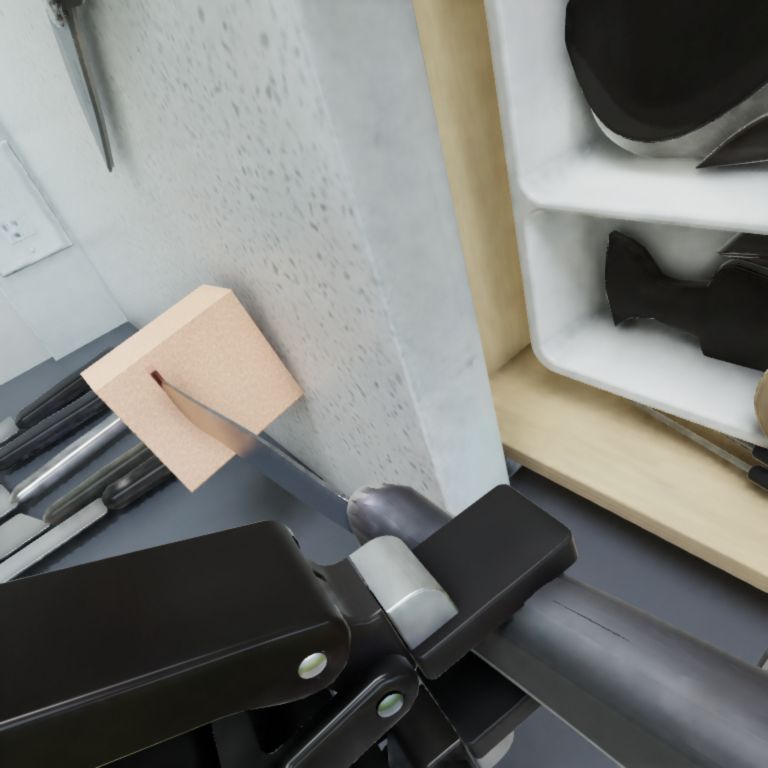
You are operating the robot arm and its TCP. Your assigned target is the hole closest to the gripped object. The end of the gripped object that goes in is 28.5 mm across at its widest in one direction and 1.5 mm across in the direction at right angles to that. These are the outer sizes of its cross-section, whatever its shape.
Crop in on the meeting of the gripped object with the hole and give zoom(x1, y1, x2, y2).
zoom(120, 340, 270, 490)
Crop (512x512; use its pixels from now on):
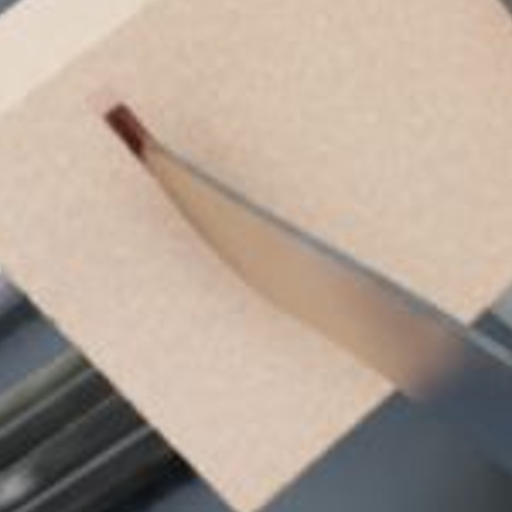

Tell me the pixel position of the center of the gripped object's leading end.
(174, 198)

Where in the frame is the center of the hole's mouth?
(180, 188)

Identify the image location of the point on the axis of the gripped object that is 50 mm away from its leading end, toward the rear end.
(312, 286)

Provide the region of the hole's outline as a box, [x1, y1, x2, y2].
[101, 101, 255, 271]

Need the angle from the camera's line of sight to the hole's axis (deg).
20°

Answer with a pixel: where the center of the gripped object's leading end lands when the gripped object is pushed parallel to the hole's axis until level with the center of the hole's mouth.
(174, 197)

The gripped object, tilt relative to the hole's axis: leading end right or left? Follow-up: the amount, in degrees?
Left, 4°

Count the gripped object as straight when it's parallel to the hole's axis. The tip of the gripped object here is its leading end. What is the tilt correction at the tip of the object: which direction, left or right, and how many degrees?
Right, 4°

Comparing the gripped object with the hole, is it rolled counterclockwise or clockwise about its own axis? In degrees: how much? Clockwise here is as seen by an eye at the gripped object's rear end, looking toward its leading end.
Clockwise, 3°

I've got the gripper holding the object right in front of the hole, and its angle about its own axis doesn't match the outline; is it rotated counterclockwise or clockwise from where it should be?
It's rotated 3° clockwise from where it should be.

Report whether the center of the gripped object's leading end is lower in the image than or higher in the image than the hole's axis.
Lower

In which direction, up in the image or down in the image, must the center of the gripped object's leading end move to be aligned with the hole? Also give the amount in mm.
Up, 1.2 mm

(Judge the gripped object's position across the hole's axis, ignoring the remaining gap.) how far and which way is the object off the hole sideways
1.0 mm left

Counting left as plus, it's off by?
1.0 mm
